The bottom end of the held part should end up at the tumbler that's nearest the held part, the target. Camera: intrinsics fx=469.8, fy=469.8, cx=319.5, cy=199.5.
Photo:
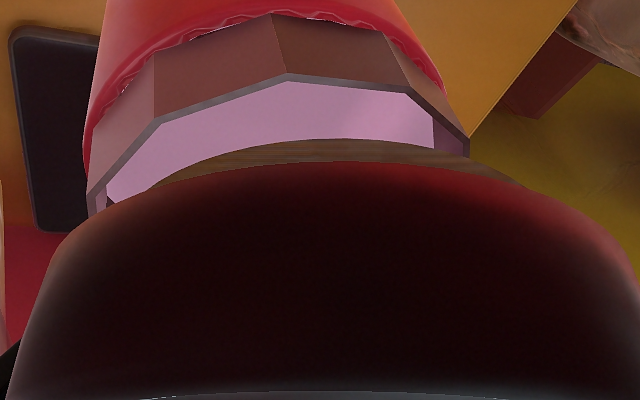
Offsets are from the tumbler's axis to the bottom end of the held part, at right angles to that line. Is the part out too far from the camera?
No
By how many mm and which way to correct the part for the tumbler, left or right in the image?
5.3 mm left
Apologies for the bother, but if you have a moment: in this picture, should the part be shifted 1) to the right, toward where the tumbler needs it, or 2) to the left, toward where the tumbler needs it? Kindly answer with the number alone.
2
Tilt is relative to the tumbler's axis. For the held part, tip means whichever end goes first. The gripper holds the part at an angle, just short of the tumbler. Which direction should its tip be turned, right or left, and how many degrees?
Left, 14.3 degrees
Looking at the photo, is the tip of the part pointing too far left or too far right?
It's pointing too far right.
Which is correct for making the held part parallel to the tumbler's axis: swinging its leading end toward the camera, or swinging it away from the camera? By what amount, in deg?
2.2° away
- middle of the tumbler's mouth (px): x=292, y=228
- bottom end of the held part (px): x=334, y=278
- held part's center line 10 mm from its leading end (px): x=334, y=335
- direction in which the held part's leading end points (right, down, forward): [0.02, -0.83, 0.56]
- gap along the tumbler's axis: 17.3 mm
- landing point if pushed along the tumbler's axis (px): x=313, y=201
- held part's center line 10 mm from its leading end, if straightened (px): x=349, y=332
